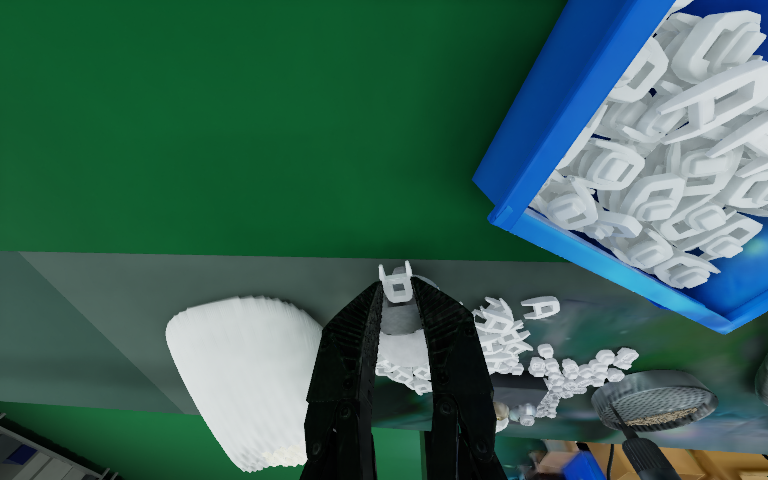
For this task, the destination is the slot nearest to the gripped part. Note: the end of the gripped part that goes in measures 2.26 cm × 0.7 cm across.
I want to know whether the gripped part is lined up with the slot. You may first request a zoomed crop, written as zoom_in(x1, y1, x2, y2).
zoom_in(340, 250, 440, 350)
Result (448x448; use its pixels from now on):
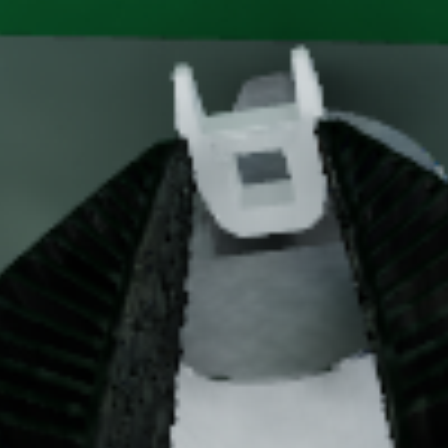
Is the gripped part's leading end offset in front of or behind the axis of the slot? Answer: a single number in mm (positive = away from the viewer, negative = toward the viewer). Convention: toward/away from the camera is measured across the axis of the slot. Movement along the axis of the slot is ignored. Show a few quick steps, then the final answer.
Leading end at x=274, y=222, slot at x=275, y=225
Gap along the axis ≈ 2.3 mm
Pushed straight in, it lands at x=277, y=232
Its miss has a component of 6.8 px toward the viewer
Scale that way ≈ 4.39 px/mm
Offset = 6.8 / 4.39 = 1.5 mm
=> -1.5
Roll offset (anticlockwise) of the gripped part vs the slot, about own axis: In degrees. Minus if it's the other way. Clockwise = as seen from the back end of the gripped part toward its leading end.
1
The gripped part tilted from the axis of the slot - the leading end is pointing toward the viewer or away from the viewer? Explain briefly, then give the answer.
If it were straight, the gripped part would be seen about 45° from end-on
It's seen about 54° from end-on
Its back end leans 54 - 45 = 9° away from the viewer, so its leading end points toward the viewer
=> Toward
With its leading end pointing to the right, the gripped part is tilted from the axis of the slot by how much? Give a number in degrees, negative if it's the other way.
-2
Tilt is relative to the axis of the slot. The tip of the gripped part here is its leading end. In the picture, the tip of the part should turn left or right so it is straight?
right
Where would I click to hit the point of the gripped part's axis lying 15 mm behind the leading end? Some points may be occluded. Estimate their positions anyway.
x=257, y=146
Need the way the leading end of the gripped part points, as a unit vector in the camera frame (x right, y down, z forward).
[0.21, 0.91, 0.36]
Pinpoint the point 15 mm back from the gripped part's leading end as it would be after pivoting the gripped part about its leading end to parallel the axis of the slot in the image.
x=256, y=155
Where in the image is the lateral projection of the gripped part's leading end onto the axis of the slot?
x=272, y=216
